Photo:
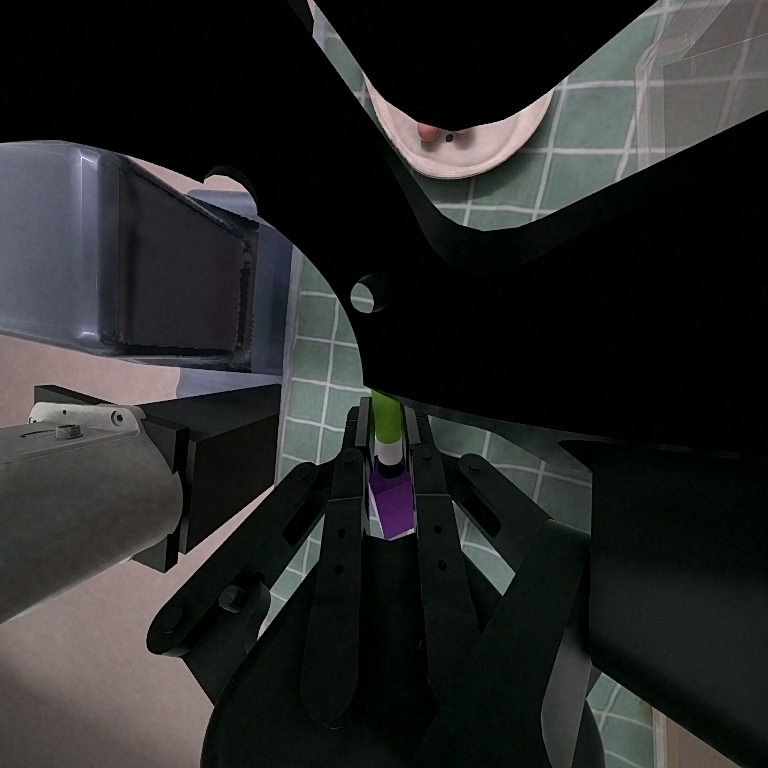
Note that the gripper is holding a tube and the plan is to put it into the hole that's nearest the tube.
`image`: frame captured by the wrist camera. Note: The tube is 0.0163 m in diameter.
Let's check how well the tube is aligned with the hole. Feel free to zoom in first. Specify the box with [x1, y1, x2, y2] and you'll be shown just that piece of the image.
[300, 370, 430, 500]
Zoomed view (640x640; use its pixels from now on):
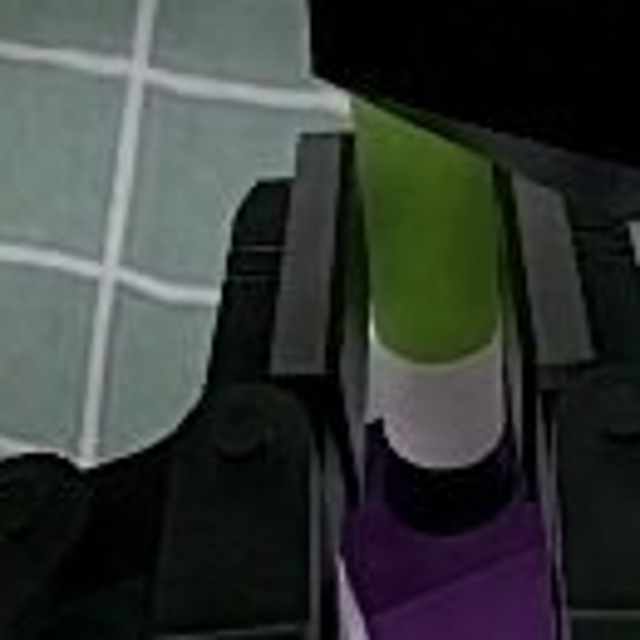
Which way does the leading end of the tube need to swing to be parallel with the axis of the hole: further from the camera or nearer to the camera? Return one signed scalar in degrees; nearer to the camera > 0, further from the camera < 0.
1
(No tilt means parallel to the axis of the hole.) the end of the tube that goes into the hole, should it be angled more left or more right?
right
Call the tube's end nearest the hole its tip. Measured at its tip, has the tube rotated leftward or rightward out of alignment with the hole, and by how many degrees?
Leftward, 5°
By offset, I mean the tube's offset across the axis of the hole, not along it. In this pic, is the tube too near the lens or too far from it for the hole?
Too far
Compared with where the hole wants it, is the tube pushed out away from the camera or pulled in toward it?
Pushed out
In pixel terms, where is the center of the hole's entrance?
(449, 478)
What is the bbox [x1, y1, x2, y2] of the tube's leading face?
[385, 383, 504, 473]
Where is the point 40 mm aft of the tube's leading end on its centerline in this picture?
(426, 182)
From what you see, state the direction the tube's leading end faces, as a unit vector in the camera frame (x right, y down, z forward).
[0.07, 0.88, 0.47]
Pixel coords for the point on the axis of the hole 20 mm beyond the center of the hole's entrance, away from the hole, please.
(427, 364)
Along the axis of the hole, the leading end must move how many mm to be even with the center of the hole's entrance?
3.0 mm
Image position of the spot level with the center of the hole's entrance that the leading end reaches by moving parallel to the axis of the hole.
(447, 442)
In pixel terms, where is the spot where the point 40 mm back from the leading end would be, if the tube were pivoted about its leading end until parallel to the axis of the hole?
(399, 183)
